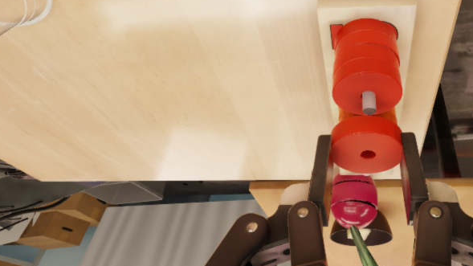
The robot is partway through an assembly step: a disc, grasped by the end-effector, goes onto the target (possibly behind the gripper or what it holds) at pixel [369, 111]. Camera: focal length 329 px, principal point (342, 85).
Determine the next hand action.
Tilt the disc's rear end 4° away from the viewer, pivoting on its leading end. Shift the disc 2.1 mm to the right and 9.8 mm toward the viewer. Then slide it straight on.

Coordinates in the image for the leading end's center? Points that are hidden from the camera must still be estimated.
(366, 137)

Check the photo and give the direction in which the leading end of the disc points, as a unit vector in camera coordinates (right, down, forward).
[0.04, -0.72, 0.70]

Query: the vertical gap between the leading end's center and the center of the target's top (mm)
9.2

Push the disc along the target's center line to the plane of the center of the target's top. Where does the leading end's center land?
(365, 122)

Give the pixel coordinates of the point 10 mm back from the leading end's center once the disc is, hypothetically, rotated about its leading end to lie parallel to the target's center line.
(367, 155)

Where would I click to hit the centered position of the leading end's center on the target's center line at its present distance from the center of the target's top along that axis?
(370, 127)
